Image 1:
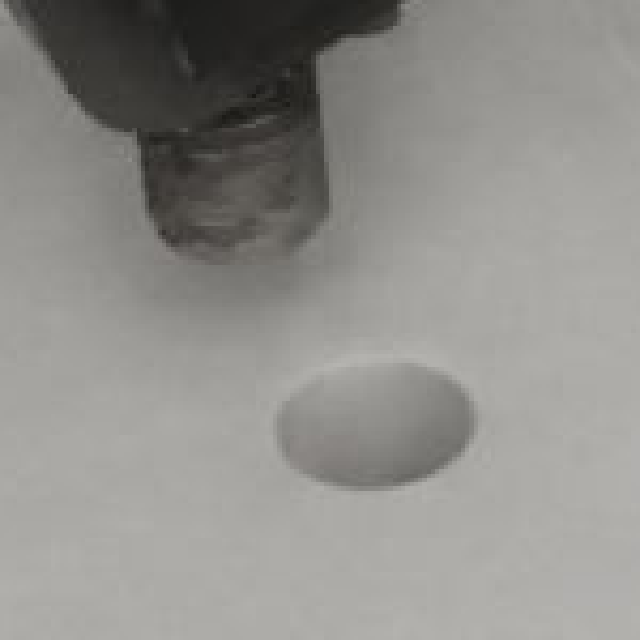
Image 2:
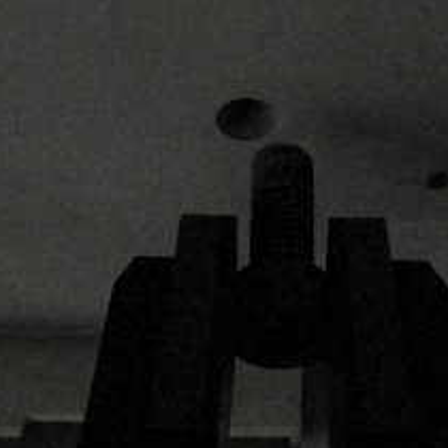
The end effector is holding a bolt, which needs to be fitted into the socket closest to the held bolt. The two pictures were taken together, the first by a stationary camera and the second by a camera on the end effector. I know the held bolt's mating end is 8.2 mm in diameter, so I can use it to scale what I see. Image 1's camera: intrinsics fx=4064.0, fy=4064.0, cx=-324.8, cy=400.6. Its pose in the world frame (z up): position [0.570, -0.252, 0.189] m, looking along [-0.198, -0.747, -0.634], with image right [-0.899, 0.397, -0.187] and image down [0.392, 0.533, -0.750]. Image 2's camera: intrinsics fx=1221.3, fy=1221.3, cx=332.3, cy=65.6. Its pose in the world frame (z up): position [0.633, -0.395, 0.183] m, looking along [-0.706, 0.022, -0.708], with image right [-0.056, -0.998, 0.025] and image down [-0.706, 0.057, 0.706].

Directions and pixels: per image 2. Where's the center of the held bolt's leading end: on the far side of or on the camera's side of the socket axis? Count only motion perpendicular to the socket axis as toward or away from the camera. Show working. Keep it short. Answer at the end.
Image 2: leading end at (282, 161), socket at (247, 120)
Image 1: leading end at (238, 207), socket at (374, 420)
Let g be the gap along the axis, d the offset away from image 2's camera, and s the offset to the right in image 2
s ≈ 5.0 mm
In image 2 it looks 5.4 mm out along the axis: 0.74 g + 0.68 d - 0.01 s = 5.4
In image 1 it looks -5.0 mm across the axis (right is positive): 0.93 d - 0.36 s = -5.0
Solving: g = 10.5 mm, d = -3.4 mm
=> camera's side
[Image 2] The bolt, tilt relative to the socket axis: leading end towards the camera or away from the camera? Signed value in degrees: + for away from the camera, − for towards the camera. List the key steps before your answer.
Leading end at (282, 161)
20 mm back along its center line: (281, 285)
If it were straight, that would be at (282, 284)
The difference has a component of 0.2 px away from the camera
At about 4.71 px/mm, that's 0.2 / 4.71 = 0.0 mm
Its back end leans asin(0.0 / 20) = 0° that way
=> 0
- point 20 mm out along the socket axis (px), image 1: (337, 71)
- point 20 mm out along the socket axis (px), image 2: (244, 233)
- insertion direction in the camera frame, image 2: [-0.02, -0.71, 0.71]
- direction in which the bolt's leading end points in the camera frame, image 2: [-0.02, -0.71, 0.71]
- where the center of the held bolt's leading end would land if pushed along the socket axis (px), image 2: (283, 104)
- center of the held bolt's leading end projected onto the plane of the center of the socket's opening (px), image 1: (260, 383)
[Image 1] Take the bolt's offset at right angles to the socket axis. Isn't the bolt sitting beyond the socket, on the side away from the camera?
Yes
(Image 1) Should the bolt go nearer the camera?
Yes
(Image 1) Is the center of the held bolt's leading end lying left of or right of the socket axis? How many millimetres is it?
left, 5.0 mm
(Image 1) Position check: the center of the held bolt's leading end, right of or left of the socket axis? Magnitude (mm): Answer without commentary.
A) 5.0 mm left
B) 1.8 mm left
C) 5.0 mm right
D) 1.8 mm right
A
